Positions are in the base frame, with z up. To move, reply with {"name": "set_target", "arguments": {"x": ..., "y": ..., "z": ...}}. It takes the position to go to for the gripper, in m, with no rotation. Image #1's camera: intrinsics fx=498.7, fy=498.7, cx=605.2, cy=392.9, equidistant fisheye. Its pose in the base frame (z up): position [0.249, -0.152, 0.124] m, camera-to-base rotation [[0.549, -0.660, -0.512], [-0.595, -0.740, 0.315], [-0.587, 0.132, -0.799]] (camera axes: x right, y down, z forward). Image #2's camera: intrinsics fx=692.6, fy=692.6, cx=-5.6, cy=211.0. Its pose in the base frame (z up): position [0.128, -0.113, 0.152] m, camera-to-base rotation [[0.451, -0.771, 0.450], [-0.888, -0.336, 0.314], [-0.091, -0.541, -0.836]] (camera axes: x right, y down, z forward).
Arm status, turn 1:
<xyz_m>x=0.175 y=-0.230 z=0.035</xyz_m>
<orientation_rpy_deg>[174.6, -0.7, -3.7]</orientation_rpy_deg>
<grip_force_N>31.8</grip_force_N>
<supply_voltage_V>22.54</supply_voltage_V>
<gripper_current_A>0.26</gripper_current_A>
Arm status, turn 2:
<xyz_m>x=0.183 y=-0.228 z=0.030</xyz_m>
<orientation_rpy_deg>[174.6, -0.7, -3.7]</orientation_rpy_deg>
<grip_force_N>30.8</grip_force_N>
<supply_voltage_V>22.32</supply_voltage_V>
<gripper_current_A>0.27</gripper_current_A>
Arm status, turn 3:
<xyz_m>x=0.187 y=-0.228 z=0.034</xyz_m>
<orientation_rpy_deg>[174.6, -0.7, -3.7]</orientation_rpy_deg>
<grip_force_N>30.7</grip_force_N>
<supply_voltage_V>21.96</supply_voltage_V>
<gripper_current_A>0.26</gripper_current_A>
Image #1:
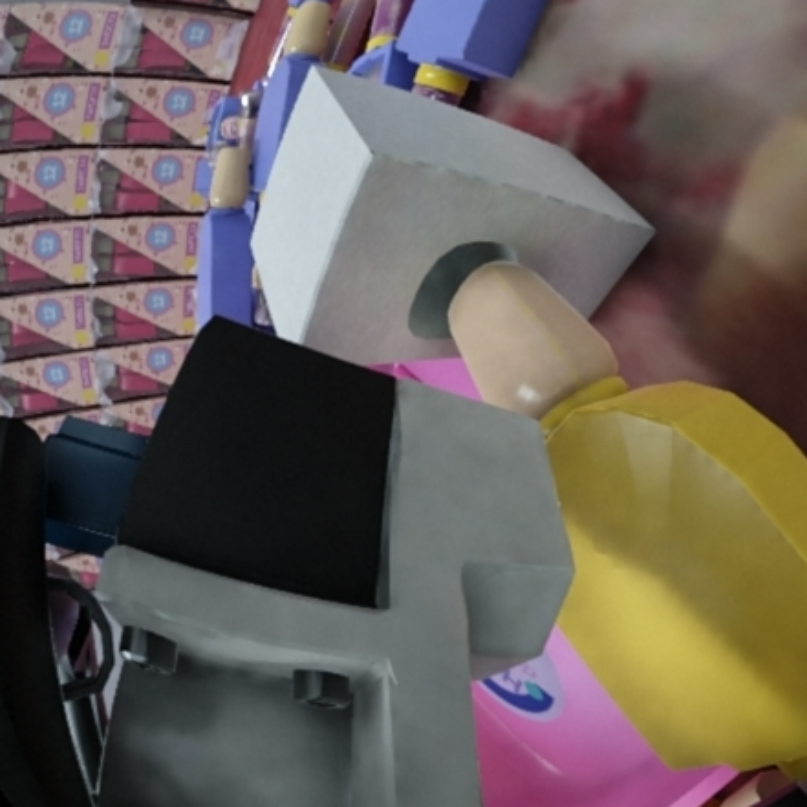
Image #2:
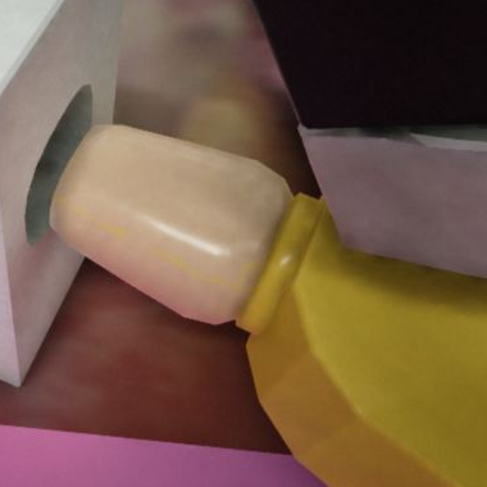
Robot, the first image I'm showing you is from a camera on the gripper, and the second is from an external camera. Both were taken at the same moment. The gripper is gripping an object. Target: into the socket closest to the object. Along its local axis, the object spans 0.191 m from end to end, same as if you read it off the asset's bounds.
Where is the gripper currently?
x=0.187 y=-0.228 z=0.034
